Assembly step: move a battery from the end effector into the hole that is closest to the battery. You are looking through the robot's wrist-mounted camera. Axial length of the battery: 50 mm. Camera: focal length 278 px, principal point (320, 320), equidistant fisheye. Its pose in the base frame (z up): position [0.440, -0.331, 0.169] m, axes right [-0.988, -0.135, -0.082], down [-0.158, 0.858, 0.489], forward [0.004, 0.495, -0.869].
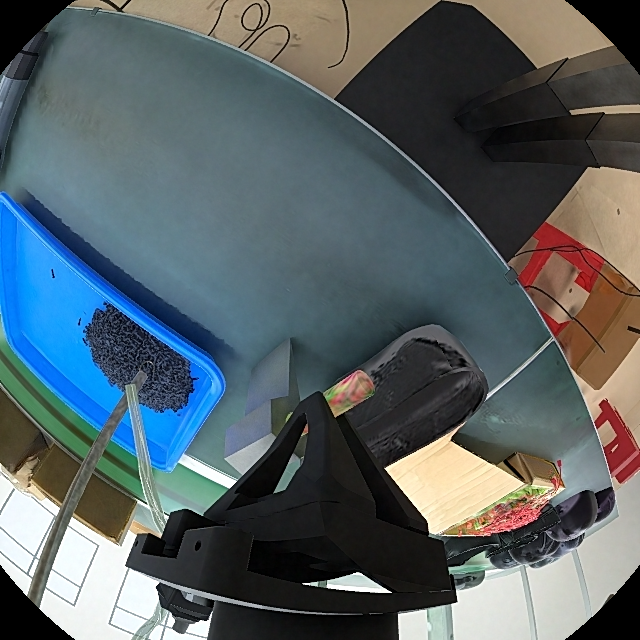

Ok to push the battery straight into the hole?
Not yet. Tilt the battery's back end 3° toward the viewer, pivoting on its leading end. Move the battery 4.4 mm away from the viewer. Then guide it straight in.

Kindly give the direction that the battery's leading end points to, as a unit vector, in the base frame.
[0.63, 0.78, 0.04]

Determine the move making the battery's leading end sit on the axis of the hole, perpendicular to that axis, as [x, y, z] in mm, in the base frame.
[-2.1, 1.6, -3.4]
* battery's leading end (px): (294, 426)
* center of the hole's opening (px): (296, 424)
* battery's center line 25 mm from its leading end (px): (328, 406)
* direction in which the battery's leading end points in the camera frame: [-0.73, 0.59, 0.35]
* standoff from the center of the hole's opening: 1.6 mm
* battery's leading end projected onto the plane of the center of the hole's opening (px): (292, 427)
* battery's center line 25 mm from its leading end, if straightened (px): (326, 406)
